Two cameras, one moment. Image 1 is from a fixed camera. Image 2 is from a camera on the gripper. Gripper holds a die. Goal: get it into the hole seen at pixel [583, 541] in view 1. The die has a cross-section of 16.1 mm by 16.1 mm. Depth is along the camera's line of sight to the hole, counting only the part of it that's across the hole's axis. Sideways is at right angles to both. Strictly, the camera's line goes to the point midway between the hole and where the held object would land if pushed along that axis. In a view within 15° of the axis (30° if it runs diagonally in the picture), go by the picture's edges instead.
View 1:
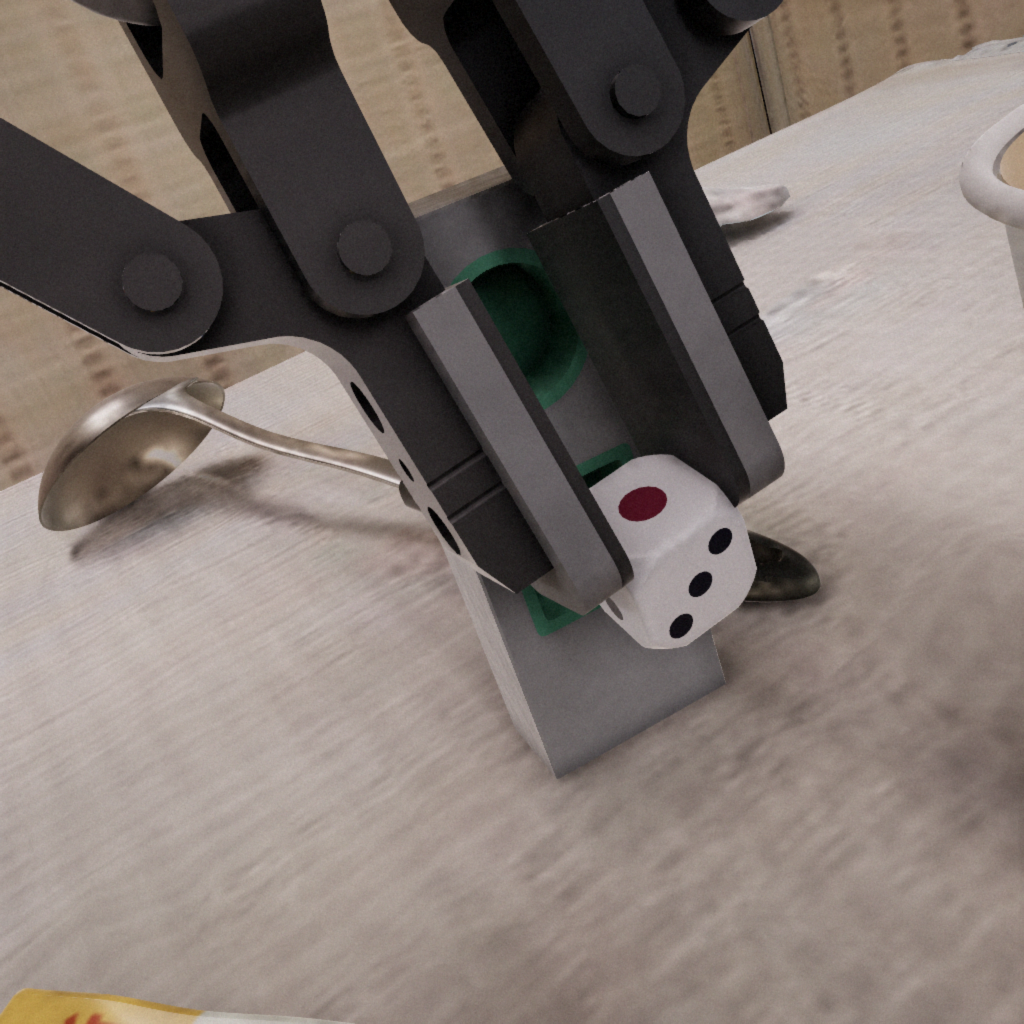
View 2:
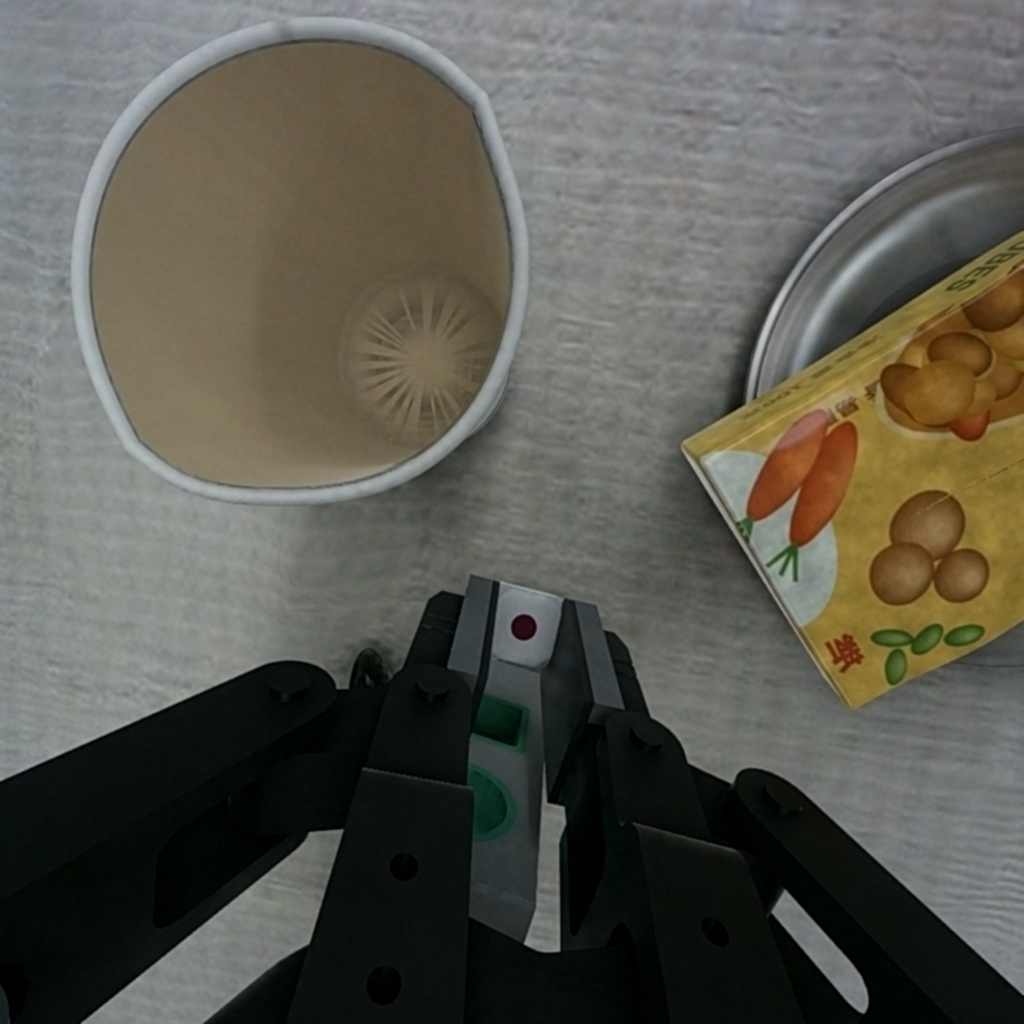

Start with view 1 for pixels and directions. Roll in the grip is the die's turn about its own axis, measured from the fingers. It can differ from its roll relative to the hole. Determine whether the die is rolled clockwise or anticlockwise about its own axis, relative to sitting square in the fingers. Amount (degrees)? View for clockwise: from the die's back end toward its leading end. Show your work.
Across its leading end, its midline runs from (570, 556) to (670, 486)
Square in the fingers, that would run from (570, 555) to (670, 487)
So it's rolled about 1° anticlockwise
Answer: Anticlockwise, 1 degree
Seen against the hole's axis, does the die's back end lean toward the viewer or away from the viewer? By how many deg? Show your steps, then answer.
Leading end at (621, 520)
10 mm back along its center line: (668, 558)
If it were straight, that would be at (661, 545)
The difference has a component of 15.5 px away from the viewer
At about 6.9 px/mm, that's 15.5 / 6.9 = 2.2 mm
Its back end leans asin(2.2 / 10) = 13° that way, so its leading end points toward the viewer
Answer: Away, 13 degrees
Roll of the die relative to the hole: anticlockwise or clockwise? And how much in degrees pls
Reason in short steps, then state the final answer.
Across its leading end, its midline runs from (570, 556) to (670, 486)
Matched to the hole, that would run from (568, 549) to (672, 492)
So it's rolled about 8° anticlockwise
Answer: Anticlockwise, 8 degrees
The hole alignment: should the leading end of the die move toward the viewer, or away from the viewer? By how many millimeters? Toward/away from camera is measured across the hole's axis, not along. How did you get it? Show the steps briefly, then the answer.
View 1: leading end at (621, 520), hole at (583, 541)
View 2: leading end at (511, 657), hole at (484, 715)
Let g be the gap along the axis, d the offset away from view 1's camera, and s the offset downward in view 1
s ≈ -5.1 mm
In view 1 it looks 2.5 mm out along the axis: 0.53 g + 0.85 d + 0.03 s = 2.5
In view 2 it looks 13.9 mm out along the axis: 0.88 g + 0.39 d + 0.27 s = 13.9
Solving: g = 22.1 mm, d = -10.6 mm
Answer: Away, 10.6 mm
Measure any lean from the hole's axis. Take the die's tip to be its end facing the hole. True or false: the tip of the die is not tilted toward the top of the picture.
False
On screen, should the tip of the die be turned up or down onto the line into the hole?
down
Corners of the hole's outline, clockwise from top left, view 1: (506, 513), (620, 457), (654, 566), (546, 623)
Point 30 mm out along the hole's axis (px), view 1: (689, 613)
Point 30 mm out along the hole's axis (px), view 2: (517, 608)
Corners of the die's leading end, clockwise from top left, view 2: (476, 643), (538, 658), (550, 672), (479, 655)
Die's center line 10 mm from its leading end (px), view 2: (521, 614)
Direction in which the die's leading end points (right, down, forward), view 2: [-0.25, 0.96, -0.10]
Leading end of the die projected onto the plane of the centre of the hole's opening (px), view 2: (484, 741)
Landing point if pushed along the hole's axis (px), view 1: (549, 477)
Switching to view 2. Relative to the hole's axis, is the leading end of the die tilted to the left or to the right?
Right
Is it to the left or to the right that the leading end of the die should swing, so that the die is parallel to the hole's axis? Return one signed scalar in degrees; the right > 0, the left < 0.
-3
